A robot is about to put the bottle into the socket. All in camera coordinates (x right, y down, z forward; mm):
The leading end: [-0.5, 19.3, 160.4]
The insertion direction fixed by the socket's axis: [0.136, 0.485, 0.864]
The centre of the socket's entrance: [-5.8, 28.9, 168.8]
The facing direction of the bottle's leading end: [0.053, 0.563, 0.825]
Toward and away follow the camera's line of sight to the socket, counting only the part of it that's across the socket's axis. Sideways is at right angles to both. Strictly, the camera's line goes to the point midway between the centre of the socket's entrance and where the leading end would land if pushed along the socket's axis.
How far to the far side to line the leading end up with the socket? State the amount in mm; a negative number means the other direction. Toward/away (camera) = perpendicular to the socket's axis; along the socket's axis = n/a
-1.4

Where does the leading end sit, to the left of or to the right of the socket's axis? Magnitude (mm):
right, 8.0 mm

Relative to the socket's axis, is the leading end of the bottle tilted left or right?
left
